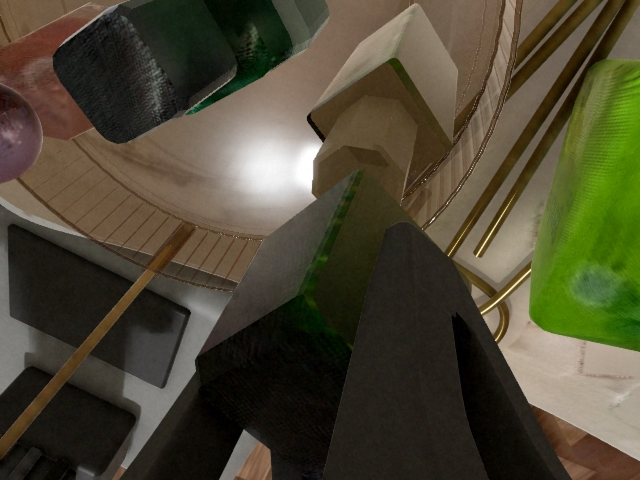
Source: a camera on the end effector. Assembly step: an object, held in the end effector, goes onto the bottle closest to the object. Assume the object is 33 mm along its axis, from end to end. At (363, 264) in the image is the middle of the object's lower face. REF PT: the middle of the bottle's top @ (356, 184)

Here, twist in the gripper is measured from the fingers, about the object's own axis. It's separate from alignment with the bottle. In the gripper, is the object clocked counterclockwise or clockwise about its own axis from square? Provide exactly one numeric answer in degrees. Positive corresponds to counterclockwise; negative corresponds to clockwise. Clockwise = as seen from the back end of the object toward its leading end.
6
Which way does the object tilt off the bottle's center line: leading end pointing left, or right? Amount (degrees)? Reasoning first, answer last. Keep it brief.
Leading end at (363, 264)
30 mm back along its center line: (325, 396)
If it were straight, that would be at (324, 394)
The difference has a component of 2.1 px right
At about 7.19 px/mm, that's 2.1 / 7.19 = 0.3 mm
Its back end leans asin(0.3 / 30) = 1° that way, so its leading end points left
Answer: left, 1°
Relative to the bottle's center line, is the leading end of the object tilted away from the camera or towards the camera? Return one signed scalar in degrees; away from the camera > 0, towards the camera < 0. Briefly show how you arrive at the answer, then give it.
If it were straight, the object would be seen about 39° from end-on
It's seen about 40° from end-on
Its back end leans 40 - 39 = 1° away from the camera, so its leading end points towards the camera
Answer: -1
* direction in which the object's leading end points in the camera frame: [0.24, -0.58, 0.78]
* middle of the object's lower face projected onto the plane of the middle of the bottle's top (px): (386, 188)
